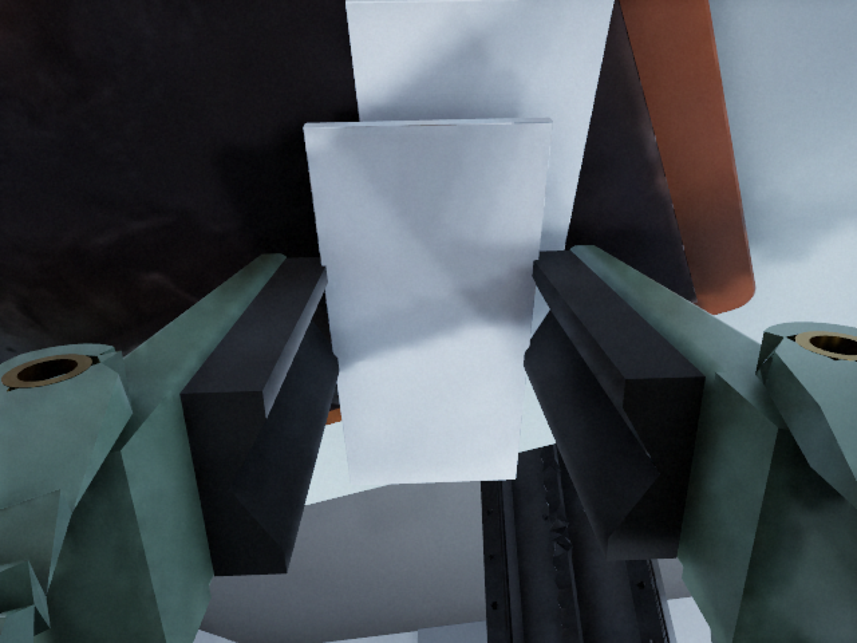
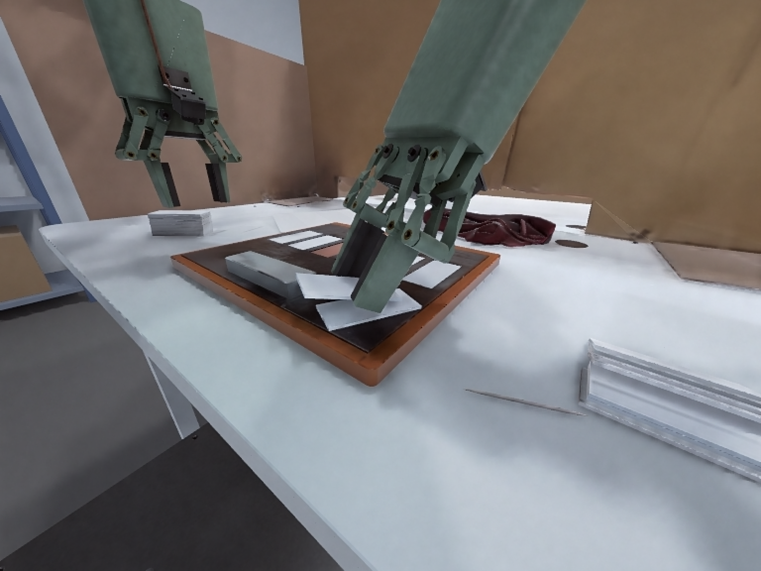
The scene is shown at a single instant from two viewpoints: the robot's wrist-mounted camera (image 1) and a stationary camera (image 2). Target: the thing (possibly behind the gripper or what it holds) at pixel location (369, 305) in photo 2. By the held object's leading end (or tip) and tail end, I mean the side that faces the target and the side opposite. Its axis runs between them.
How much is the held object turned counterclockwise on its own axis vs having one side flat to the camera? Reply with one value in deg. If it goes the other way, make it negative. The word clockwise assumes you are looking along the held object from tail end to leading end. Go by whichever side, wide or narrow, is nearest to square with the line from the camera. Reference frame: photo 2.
26
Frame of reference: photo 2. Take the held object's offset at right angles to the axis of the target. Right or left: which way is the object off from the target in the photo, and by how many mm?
Left, 15 mm
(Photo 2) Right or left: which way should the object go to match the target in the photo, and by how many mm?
Right, 15 mm
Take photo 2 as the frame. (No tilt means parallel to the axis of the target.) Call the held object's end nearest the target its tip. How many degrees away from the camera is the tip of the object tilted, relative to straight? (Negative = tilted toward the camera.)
-2°
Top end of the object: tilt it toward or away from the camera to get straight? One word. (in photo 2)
toward
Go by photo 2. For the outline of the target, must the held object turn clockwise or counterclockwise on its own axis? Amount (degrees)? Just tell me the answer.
Counterclockwise, 1 deg
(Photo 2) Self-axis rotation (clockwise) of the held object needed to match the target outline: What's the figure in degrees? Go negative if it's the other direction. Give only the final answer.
-1
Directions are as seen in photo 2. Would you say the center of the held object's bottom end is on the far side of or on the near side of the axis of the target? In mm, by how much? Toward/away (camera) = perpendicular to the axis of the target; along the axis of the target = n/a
Far side, 2 mm
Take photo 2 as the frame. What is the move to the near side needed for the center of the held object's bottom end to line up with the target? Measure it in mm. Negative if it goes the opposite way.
2
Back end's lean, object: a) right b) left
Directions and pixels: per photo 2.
a
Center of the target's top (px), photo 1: (470, 225)
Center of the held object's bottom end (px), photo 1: (431, 333)
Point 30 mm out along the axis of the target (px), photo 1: (475, 359)
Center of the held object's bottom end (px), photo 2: (349, 288)
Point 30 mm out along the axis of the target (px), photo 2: (369, 269)
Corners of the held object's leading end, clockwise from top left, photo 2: (295, 275), (382, 281), (401, 301), (304, 298)
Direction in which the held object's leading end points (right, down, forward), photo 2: [-0.26, 0.90, 0.36]
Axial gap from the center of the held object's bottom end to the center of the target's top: 14 mm
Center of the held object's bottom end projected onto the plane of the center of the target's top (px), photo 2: (350, 304)
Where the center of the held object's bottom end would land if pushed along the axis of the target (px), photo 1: (432, 278)
